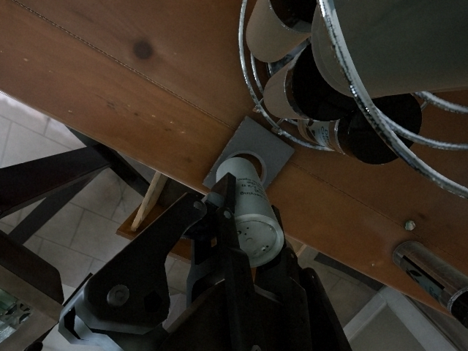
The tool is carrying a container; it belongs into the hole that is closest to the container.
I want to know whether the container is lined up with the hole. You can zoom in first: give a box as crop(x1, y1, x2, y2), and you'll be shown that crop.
crop(160, 140, 310, 290)
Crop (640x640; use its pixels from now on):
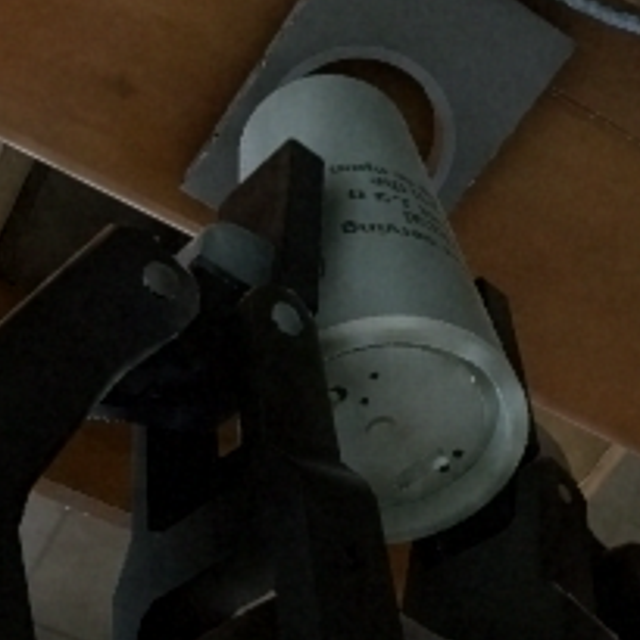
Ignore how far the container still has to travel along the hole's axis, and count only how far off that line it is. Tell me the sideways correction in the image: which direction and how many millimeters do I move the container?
Right, 8.3 mm
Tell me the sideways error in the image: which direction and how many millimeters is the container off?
Left, 8.3 mm
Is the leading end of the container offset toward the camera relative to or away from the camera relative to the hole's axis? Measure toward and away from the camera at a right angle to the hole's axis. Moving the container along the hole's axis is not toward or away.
Toward
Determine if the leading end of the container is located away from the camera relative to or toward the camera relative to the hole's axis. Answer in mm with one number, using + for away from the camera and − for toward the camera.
-4.6
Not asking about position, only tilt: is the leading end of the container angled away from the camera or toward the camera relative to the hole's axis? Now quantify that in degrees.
Toward, 8.9 degrees
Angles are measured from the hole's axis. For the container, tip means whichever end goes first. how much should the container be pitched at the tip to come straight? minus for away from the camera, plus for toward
-8.9°
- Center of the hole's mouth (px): (357, 142)
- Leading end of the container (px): (325, 151)
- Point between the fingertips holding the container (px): (368, 241)
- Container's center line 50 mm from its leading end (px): (350, 267)
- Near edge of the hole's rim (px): (337, 60)
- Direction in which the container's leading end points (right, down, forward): [-0.08, -0.44, 0.89]
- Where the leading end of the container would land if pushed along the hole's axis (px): (321, 134)
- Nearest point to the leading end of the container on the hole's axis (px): (362, 160)
